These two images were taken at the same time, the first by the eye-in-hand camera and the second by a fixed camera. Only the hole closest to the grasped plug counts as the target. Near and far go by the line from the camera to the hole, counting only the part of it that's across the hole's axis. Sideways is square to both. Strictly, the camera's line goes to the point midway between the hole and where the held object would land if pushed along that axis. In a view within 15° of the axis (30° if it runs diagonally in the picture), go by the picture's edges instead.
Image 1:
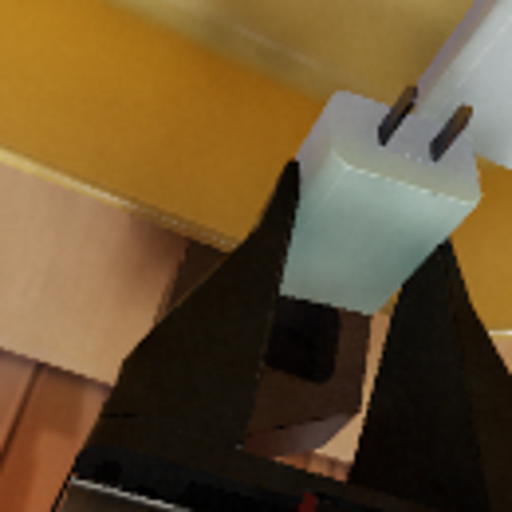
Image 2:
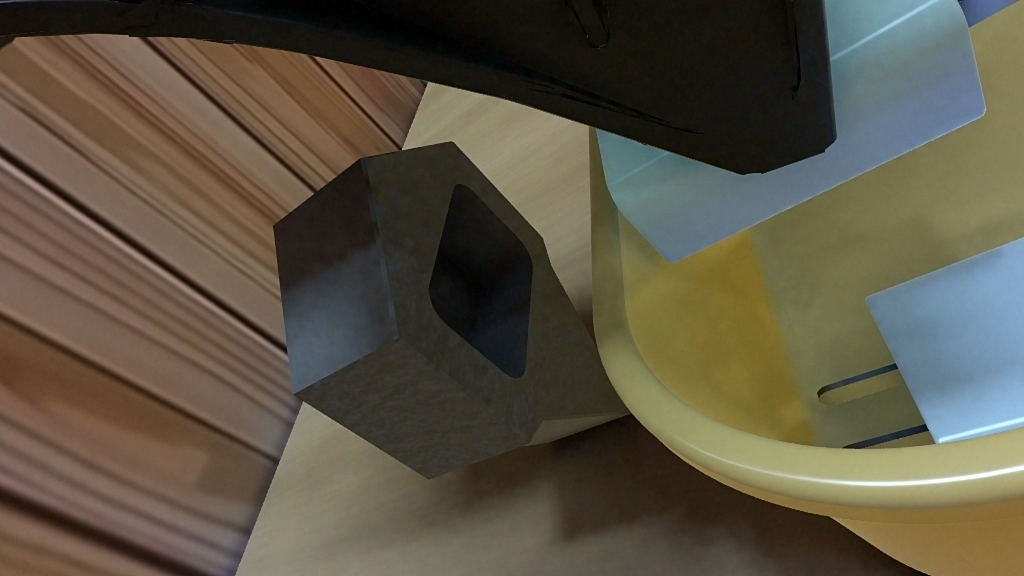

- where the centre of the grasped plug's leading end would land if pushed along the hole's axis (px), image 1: (265, 334)
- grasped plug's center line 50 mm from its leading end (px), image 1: (413, 139)
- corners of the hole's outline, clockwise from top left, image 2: (457, 174), (533, 254), (523, 389), (423, 305)
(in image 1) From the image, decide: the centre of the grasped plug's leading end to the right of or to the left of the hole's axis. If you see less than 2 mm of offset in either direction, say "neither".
neither
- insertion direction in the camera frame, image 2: [-0.78, 0.41, 0.47]
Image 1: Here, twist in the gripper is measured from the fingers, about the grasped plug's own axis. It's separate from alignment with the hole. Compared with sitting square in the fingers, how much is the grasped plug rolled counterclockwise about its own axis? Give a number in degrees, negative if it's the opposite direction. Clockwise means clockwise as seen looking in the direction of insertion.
8.3
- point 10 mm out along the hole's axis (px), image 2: (525, 255)
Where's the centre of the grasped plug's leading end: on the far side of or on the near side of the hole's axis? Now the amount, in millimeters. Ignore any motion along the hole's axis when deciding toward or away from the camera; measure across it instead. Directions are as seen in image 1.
near side, 5 mm
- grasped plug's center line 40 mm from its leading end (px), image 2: (860, 33)
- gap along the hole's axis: 37 mm
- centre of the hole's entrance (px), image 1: (274, 324)
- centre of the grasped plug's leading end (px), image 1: (317, 265)
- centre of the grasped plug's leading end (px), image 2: (628, 168)
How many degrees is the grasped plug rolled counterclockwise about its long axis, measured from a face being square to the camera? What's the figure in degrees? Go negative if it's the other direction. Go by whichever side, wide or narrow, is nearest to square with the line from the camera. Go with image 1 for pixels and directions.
29.7
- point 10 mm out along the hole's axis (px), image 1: (287, 307)
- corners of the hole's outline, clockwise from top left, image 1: (219, 261), (343, 309), (331, 389), (195, 340)
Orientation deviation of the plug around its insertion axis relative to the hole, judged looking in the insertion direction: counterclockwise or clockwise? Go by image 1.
counterclockwise
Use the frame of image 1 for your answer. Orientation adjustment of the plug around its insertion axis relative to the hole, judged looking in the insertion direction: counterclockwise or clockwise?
clockwise
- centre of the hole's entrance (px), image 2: (488, 275)
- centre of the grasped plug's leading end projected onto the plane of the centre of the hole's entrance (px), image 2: (475, 256)
